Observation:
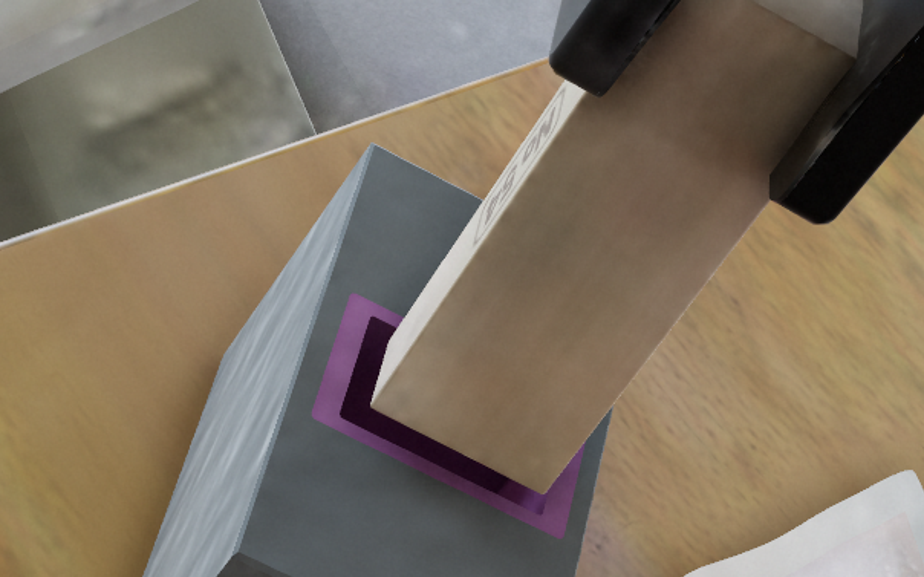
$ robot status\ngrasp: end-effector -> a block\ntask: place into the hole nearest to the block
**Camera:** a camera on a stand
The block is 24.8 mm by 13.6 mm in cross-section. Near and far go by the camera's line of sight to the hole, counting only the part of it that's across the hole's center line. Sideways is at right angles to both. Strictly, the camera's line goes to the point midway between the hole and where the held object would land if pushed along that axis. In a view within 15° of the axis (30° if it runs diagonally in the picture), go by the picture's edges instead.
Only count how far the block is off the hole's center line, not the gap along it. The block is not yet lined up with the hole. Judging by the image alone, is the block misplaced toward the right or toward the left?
Toward the right
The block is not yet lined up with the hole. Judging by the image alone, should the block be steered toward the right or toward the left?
Toward the left
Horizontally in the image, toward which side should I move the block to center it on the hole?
The left.
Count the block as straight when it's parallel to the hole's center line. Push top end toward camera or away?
toward
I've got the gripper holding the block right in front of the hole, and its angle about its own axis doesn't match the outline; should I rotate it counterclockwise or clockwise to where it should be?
Rotate it 1.6° counterclockwise.
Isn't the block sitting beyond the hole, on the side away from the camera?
No
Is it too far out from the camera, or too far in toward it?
Too far in toward the camera, 2 mm.
